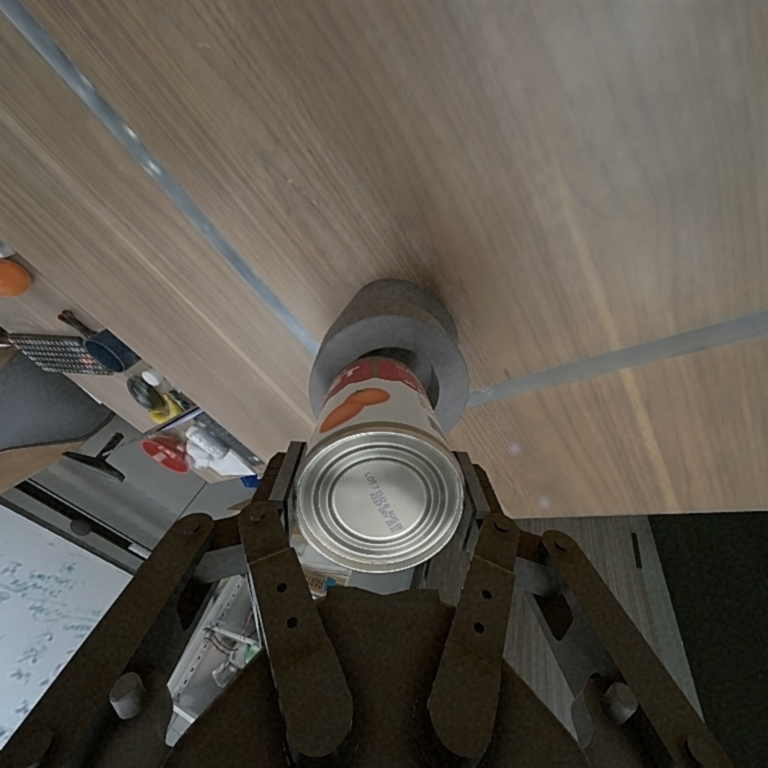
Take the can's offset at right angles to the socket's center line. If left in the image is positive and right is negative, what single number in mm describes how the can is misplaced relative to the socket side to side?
+9.6 mm

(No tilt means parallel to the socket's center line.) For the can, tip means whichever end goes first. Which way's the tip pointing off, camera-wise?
Away from the camera.

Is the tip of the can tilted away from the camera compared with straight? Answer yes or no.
yes

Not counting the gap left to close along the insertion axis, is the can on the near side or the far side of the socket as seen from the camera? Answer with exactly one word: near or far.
far
